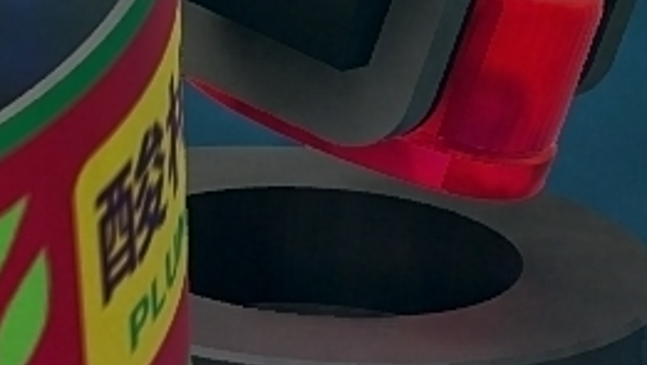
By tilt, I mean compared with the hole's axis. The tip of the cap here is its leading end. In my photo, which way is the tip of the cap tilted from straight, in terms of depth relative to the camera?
Toward the camera

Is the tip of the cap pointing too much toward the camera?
Yes

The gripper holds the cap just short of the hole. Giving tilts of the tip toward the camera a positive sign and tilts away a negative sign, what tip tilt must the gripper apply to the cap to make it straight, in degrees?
-3°

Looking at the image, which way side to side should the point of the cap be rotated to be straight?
Right

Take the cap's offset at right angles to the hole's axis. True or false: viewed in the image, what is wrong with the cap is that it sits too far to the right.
True

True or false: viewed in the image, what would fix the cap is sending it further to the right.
False
